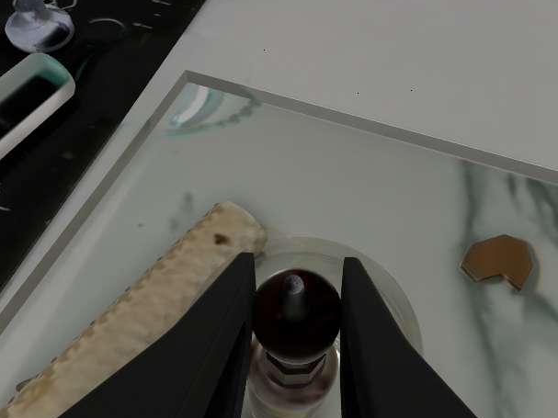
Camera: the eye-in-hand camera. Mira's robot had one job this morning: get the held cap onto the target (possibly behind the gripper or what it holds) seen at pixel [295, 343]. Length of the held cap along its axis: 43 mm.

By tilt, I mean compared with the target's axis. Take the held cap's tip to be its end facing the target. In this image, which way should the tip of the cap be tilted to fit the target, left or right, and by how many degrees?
Left, 2.2 degrees
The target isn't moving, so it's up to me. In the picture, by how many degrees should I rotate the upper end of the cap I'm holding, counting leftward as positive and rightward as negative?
-2.2°
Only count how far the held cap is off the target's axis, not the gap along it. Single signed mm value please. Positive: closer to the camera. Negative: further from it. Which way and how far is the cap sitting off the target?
-4.0
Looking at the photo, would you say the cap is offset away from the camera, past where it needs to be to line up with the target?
Yes
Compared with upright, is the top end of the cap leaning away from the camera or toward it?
toward
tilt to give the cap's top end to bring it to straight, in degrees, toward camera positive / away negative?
-10.9°
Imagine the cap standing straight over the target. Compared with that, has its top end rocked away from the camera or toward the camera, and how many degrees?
Toward the camera, 10.9 degrees.
